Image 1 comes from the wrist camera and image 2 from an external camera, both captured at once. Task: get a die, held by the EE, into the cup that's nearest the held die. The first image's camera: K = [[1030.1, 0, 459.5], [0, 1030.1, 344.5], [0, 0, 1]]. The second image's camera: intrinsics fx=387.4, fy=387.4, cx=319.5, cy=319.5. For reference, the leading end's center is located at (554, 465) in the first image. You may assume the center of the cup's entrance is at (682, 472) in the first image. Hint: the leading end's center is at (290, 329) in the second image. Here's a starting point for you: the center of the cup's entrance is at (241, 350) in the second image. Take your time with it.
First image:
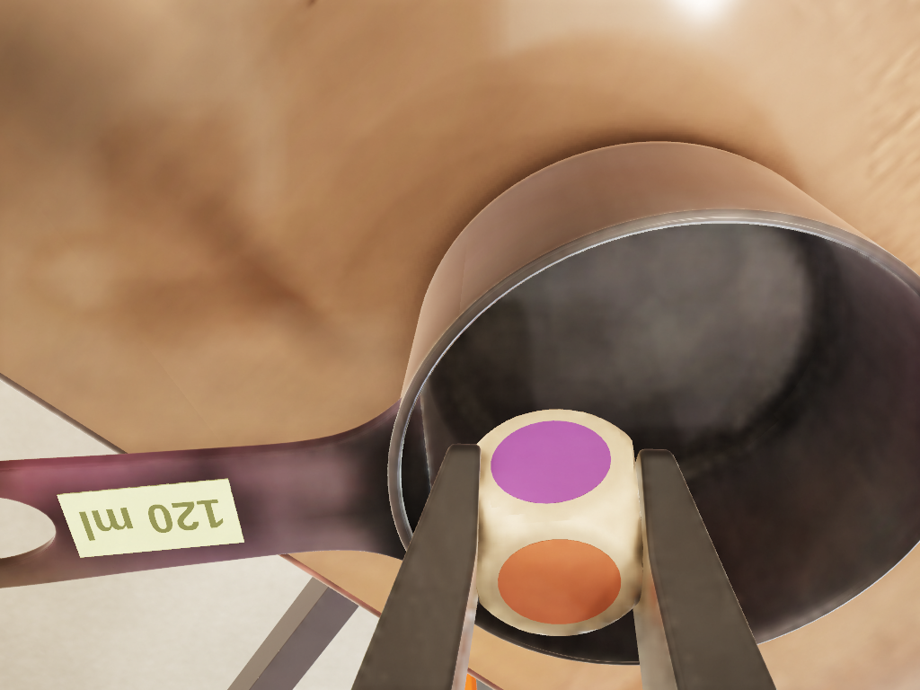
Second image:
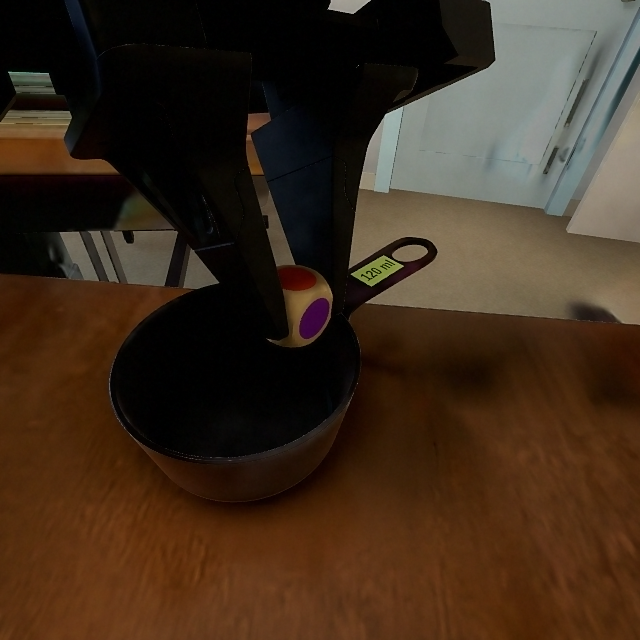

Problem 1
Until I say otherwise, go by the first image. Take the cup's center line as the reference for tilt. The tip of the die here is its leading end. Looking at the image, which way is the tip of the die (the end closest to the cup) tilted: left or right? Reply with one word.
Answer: right

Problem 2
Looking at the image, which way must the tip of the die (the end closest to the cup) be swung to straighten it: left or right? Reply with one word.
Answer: left

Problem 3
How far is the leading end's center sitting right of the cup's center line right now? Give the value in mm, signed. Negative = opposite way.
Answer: -16.8

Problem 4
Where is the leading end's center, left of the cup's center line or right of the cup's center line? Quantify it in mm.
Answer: 16.8 mm left

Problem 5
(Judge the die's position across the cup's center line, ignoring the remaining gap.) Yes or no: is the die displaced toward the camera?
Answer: Yes

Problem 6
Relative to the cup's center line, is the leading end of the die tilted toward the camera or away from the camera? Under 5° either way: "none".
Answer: none

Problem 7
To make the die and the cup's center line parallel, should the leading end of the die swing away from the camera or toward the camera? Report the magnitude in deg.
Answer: 1° away

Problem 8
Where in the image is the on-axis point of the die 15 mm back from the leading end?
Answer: (558, 545)

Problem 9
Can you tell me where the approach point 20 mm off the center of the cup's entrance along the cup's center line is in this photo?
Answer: (719, 574)

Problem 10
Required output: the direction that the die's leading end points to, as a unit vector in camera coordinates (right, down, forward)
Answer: [0.05, -0.58, 0.82]

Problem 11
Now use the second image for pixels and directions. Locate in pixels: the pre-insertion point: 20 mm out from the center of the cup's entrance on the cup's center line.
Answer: (235, 306)

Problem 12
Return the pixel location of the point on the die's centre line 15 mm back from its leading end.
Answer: (292, 294)

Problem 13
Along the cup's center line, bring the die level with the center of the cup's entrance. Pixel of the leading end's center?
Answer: (290, 333)

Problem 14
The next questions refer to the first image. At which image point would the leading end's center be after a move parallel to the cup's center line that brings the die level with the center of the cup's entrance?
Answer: (553, 458)

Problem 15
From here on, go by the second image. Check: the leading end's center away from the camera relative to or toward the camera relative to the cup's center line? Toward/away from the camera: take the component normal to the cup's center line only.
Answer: away
